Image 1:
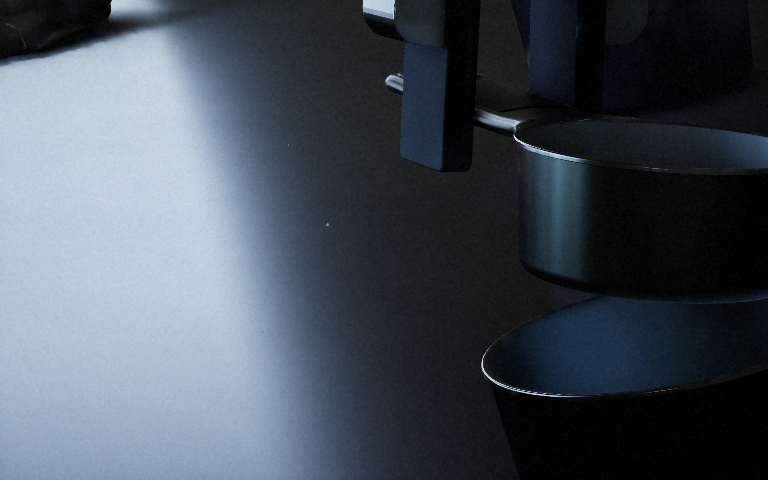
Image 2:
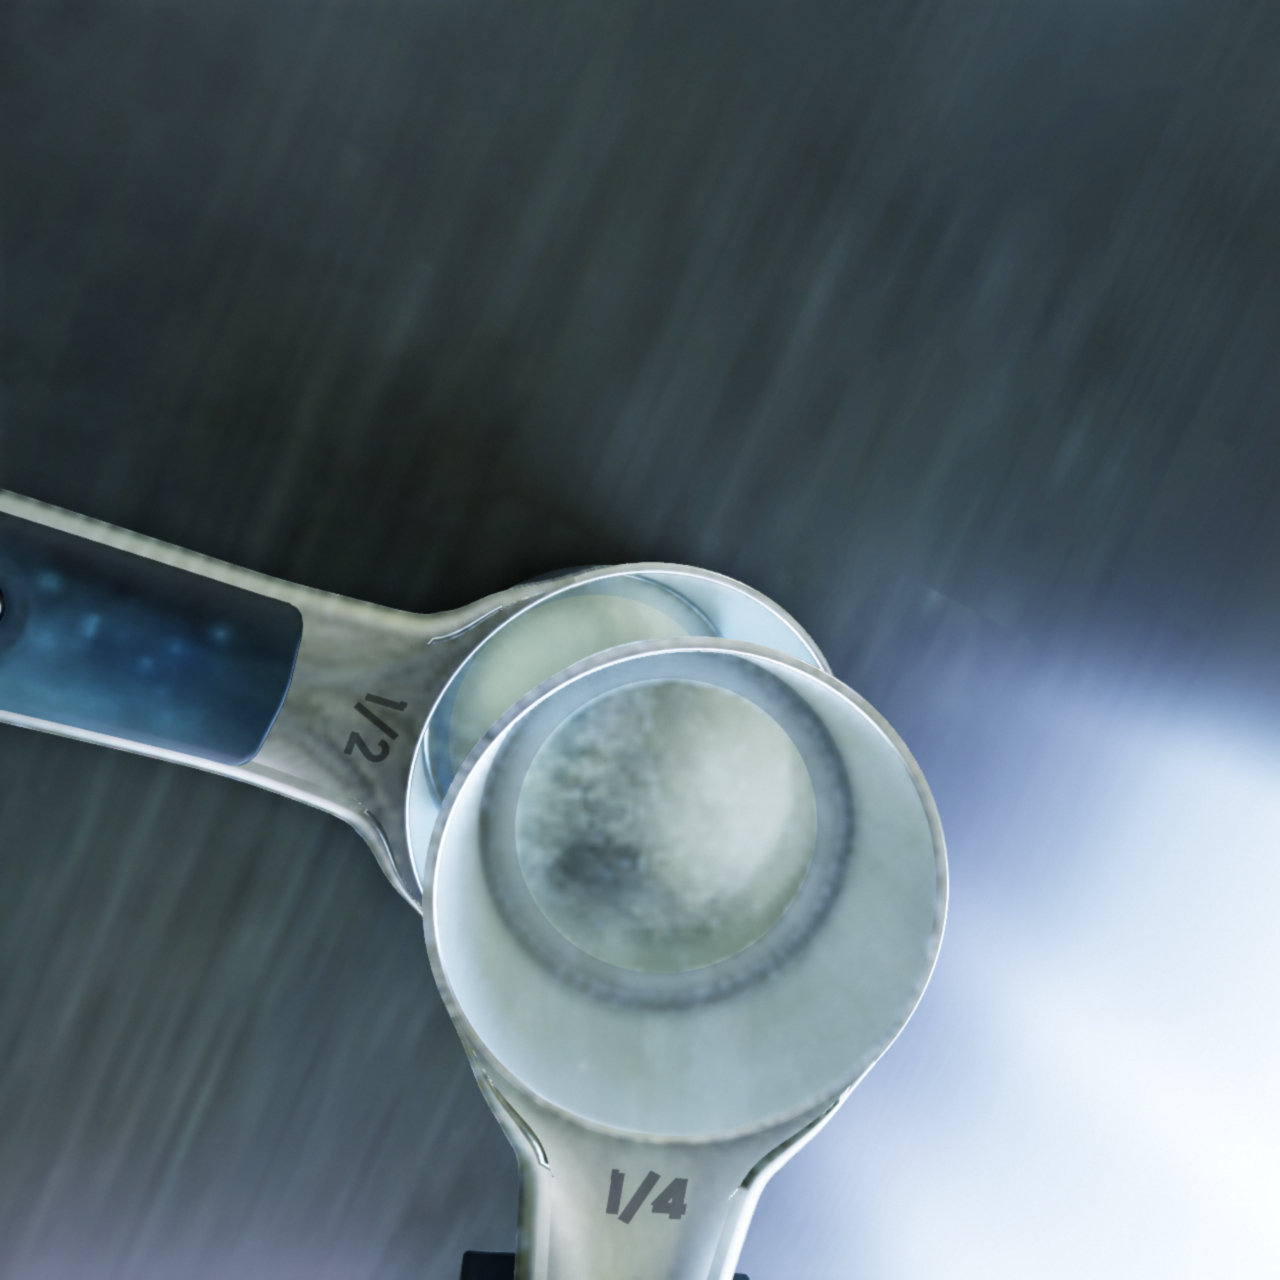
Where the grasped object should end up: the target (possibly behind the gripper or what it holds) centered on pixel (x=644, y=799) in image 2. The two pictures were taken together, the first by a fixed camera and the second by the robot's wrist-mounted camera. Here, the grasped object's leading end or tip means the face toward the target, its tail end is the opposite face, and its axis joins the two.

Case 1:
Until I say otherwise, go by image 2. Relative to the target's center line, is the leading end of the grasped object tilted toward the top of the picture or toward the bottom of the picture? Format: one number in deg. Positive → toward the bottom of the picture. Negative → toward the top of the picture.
6.2
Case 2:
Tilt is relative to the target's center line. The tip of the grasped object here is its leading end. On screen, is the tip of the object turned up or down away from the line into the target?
down
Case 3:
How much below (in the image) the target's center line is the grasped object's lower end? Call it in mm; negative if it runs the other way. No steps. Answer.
0
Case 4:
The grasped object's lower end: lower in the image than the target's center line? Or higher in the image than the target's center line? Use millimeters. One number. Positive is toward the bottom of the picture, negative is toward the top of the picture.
0
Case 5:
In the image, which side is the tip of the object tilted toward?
Right
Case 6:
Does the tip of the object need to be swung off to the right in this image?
No.
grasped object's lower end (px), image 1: (656, 275)
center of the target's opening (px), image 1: (664, 331)
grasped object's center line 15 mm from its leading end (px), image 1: (662, 198)
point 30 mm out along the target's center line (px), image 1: (637, 183)
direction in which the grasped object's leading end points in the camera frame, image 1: [-0.05, 0.98, 0.19]
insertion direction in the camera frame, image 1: [0.19, 0.95, 0.23]
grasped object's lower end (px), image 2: (667, 826)
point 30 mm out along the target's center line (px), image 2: (719, 892)
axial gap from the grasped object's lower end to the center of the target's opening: 11 mm
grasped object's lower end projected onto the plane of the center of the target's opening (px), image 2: (643, 796)
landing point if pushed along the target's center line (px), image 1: (666, 331)
